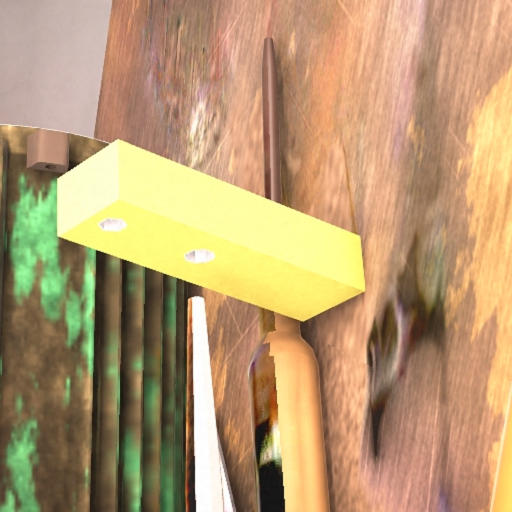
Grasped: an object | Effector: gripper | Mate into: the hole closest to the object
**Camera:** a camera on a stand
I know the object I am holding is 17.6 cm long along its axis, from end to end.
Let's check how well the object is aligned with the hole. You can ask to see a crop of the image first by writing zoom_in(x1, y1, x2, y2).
zoom_in(110, 230, 270, 390)
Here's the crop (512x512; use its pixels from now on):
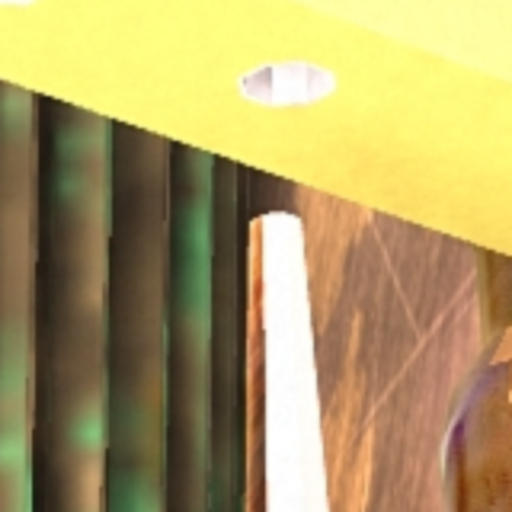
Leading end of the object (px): (275, 224)
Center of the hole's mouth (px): (287, 84)
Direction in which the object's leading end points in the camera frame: [-0.05, -0.89, 0.45]
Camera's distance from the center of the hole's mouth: 61.6 cm
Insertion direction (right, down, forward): [-0.05, -0.89, 0.45]
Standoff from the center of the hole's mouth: 18.2 mm
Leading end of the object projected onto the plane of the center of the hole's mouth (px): (270, 75)
